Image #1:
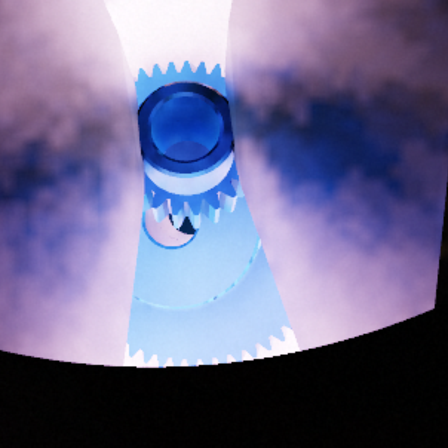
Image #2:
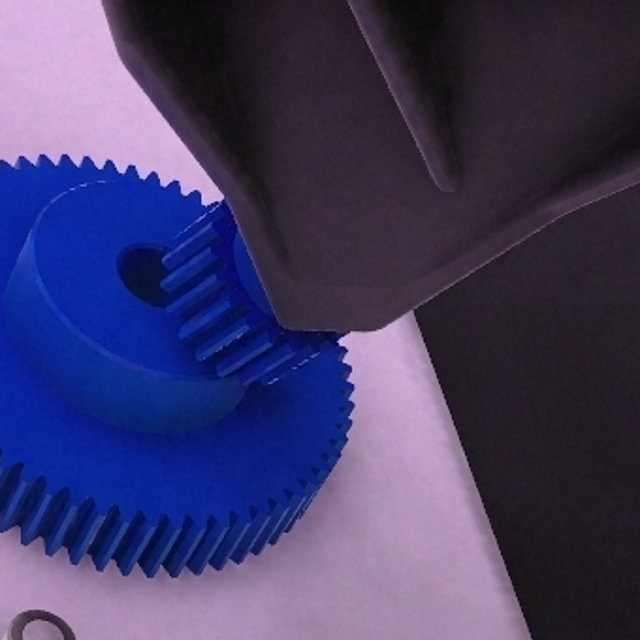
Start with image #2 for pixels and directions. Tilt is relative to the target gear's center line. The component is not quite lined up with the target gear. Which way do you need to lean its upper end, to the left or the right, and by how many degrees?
To the left, 18°
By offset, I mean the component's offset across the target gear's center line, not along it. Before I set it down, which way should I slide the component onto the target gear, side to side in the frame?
Left
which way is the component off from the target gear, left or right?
right
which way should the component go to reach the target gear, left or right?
left
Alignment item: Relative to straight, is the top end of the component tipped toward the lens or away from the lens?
The top end is tipped 8° toward the lens.
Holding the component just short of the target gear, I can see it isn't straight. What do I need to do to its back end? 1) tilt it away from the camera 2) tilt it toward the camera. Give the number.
1
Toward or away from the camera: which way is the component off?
Toward the camera
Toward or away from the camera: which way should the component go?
Away from the camera
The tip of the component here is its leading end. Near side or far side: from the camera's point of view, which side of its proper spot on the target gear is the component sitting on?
Near side
